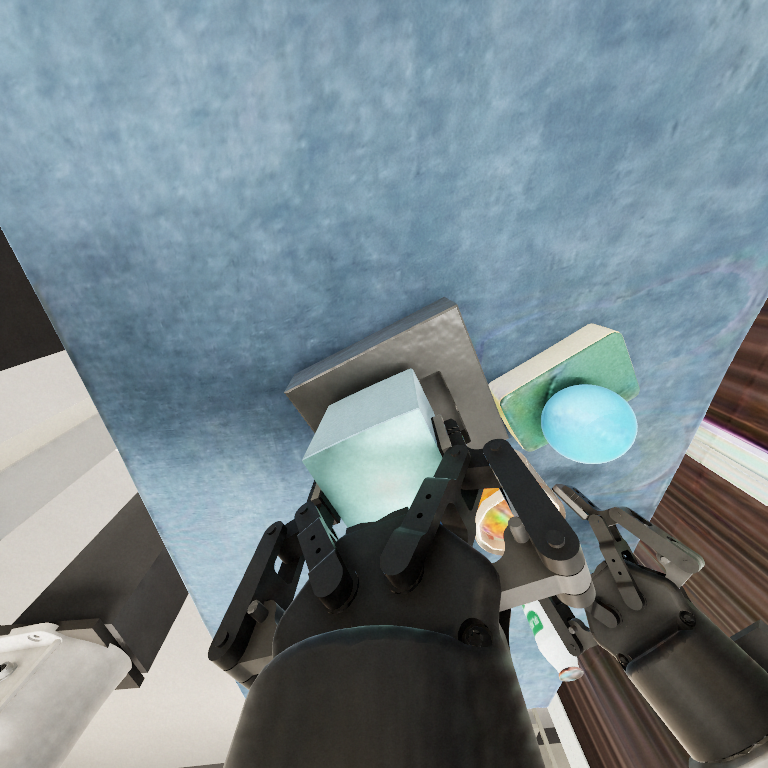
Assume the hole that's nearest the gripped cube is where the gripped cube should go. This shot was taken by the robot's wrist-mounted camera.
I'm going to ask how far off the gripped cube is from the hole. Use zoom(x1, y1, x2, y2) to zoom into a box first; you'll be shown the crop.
zoom(240, 270, 550, 580)
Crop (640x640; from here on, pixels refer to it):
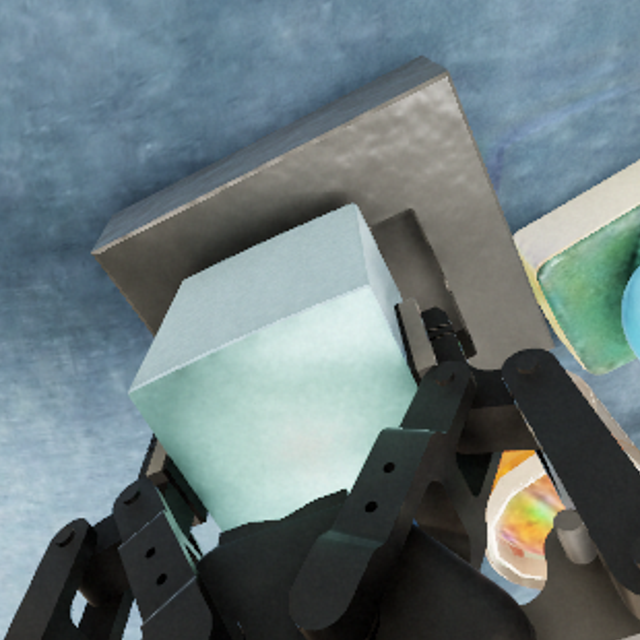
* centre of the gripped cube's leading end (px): (308, 318)
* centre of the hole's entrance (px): (362, 323)
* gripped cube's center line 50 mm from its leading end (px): (306, 400)
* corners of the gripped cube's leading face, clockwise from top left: (181, 278), (354, 199), (430, 357), (269, 419)
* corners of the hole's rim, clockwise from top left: (235, 290), (412, 205), (480, 353), (320, 422)
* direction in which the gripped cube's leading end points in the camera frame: [0.03, -0.37, 0.93]
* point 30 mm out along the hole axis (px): (375, 368)
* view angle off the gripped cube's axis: 30°
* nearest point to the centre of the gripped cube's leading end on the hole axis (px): (367, 341)
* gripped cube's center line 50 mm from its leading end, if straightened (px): (321, 407)
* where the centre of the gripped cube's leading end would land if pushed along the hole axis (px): (306, 301)
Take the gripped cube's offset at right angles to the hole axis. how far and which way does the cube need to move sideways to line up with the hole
20.5 mm right
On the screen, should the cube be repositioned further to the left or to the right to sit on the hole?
It should be repositioned further to the right.
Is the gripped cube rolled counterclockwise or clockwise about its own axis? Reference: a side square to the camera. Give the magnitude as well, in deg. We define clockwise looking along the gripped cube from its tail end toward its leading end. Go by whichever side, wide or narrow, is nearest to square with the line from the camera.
counterclockwise, 27°
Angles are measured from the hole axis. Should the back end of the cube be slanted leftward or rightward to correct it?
It should be slanted rightward.
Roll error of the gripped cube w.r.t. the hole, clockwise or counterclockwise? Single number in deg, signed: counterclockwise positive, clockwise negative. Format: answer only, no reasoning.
-1
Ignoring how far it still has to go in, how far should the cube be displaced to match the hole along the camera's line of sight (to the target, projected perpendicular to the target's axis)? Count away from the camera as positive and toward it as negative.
+16.1 mm
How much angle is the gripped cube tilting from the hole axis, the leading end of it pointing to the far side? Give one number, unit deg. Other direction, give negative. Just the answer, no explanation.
4
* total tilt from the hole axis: 6°
